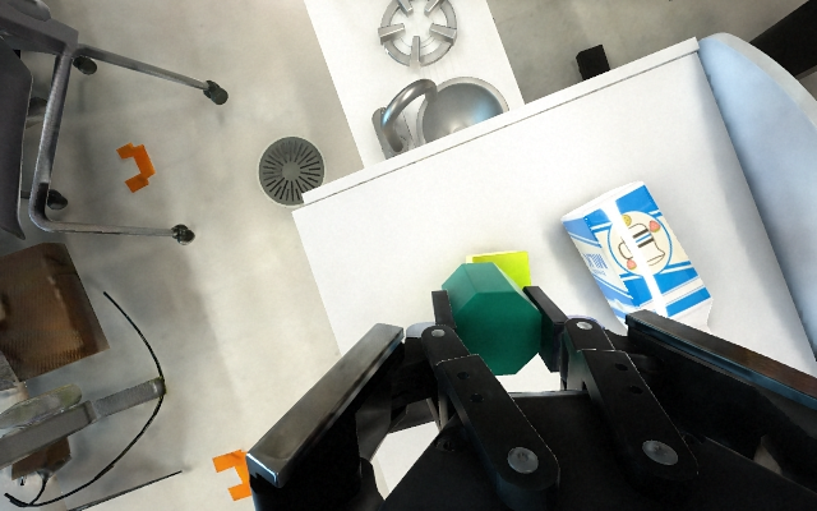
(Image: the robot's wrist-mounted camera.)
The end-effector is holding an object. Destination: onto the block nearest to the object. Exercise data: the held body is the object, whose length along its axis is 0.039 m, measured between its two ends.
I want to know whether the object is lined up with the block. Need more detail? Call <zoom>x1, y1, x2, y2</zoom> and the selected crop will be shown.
<zoom>380, 200, 550, 370</zoom>
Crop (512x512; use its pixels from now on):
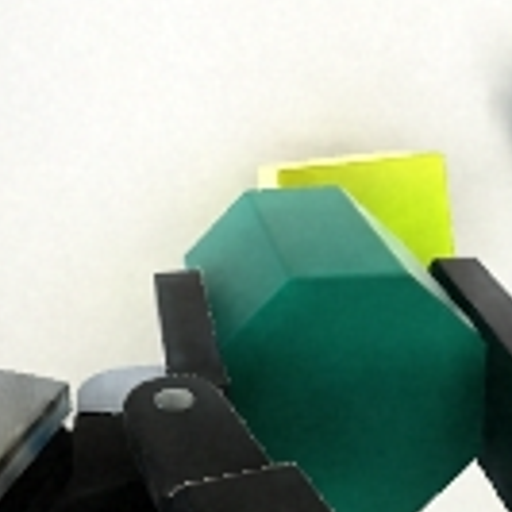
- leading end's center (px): (294, 293)
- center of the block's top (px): (368, 242)
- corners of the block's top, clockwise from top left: (274, 168), (445, 150), (463, 316), (292, 331)
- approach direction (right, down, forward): [0.10, -0.01, 0.99]
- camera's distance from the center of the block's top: 19.7 cm
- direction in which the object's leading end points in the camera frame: [-0.01, -0.27, 0.96]
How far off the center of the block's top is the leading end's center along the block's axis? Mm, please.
Can't tell exactly from nearly end-on: about 0 to 20 mm. A look from the side would settle it.
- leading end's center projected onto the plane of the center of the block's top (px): (288, 284)
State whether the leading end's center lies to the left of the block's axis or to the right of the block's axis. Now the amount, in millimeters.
left, 14.0 mm
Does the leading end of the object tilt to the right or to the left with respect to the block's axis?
left
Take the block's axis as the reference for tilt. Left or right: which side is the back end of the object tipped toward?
Right
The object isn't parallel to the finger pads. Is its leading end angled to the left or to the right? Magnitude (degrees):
left, 1°
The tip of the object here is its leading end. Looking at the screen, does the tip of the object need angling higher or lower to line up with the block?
Lower
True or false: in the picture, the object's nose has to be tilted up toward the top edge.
False
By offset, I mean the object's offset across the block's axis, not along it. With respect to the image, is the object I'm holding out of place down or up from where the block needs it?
down
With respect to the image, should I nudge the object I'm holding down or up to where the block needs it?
up
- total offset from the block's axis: 16.0 mm
